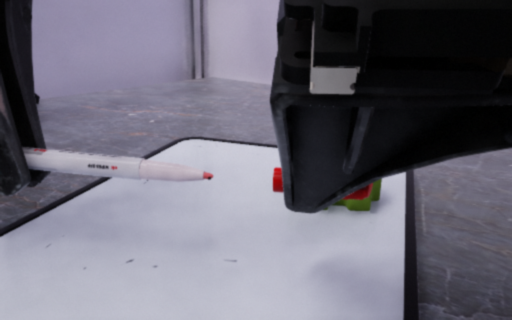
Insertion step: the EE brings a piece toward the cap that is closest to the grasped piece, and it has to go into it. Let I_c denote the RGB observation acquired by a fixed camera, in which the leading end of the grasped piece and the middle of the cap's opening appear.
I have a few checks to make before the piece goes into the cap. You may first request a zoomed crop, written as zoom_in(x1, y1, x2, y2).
zoom_in(140, 40, 340, 240)
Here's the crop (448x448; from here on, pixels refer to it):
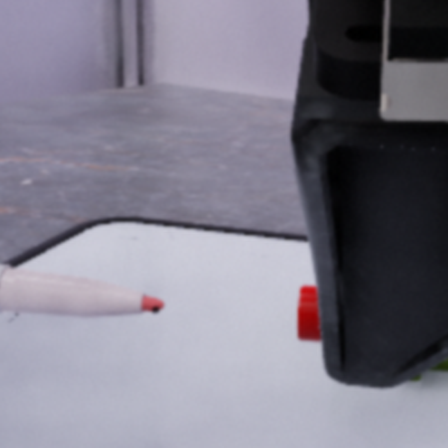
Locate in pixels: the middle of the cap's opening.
(300, 312)
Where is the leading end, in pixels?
(164, 306)
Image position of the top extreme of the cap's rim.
(301, 289)
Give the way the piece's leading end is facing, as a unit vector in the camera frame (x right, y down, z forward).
[0.99, 0.09, -0.11]
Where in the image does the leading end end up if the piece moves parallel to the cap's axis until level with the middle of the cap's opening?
(302, 313)
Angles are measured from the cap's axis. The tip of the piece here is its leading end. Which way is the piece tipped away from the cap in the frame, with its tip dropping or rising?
dropping
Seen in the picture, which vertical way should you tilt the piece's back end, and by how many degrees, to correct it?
Down, 2.7°
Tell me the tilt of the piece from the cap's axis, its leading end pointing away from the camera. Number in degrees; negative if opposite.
1.7
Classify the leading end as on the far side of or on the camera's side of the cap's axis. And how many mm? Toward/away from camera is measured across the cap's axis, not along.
Hard to tell from this view: probably between 0.0 mm and 19.0 mm to the far side. A closer look or another angle would help.
